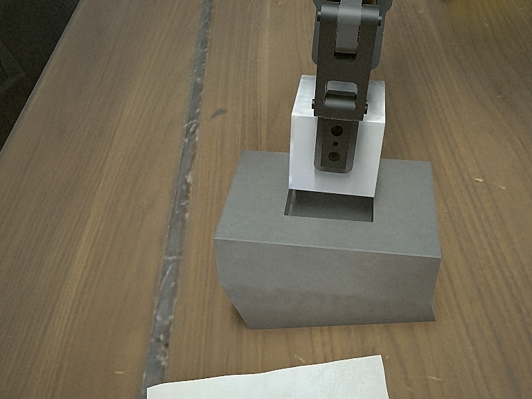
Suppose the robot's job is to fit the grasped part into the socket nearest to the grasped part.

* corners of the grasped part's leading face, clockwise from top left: [298, 143], [374, 150], [374, 197], [288, 189]
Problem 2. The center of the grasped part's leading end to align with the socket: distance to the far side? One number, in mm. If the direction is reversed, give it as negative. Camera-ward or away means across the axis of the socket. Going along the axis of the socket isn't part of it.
-11.0
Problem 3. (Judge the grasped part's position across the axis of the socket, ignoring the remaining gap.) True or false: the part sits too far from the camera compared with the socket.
True
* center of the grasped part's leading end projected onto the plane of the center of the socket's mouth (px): [333, 179]
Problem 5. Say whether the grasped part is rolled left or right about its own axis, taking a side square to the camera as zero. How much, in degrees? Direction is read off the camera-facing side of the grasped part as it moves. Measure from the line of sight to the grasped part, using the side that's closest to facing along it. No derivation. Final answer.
1° left
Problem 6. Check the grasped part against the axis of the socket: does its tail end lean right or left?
right
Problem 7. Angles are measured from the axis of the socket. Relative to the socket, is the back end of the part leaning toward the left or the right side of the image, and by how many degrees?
Toward the right side, 2 degrees
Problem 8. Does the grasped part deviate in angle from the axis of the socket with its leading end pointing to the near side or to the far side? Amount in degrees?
3° to the near side
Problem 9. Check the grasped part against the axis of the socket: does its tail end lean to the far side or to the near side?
far side
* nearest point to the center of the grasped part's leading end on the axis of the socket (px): [331, 179]
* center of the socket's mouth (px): [331, 189]
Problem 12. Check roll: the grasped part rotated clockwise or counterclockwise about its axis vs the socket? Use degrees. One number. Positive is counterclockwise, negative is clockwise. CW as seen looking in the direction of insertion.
0
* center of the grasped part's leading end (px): [333, 169]
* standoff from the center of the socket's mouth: 8.2 mm
